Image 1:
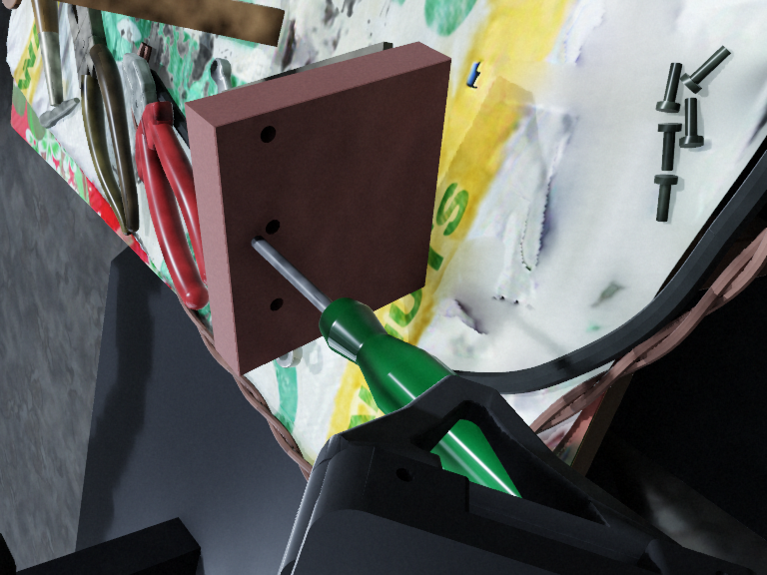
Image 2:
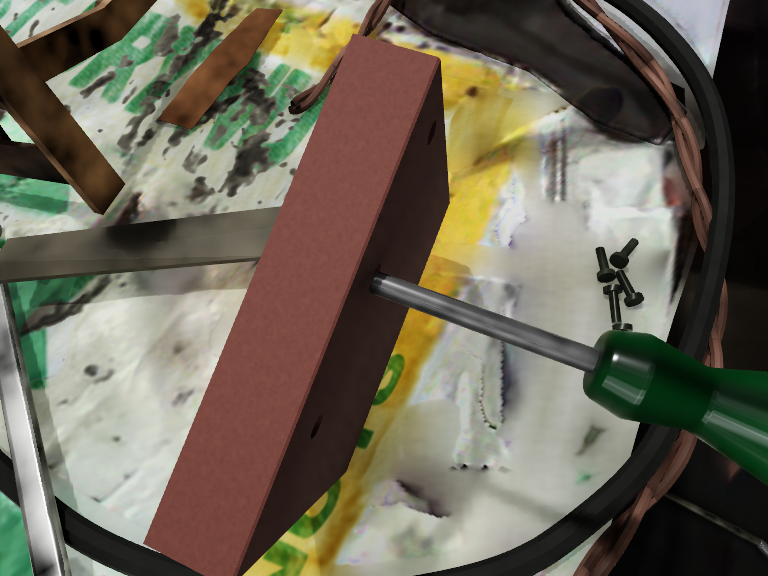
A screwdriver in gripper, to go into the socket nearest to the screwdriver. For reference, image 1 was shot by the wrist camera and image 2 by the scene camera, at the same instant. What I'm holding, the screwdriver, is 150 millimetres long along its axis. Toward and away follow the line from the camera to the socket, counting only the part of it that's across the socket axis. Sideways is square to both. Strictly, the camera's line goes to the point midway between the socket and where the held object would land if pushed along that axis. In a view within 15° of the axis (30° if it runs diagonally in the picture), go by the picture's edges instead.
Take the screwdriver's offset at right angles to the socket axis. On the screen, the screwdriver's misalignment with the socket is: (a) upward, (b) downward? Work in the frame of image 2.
(b) downward
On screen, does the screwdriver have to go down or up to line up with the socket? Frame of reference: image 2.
Up
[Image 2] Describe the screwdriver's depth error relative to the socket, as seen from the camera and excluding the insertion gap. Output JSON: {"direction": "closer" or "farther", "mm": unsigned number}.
{"direction": "closer", "mm": 7.9}
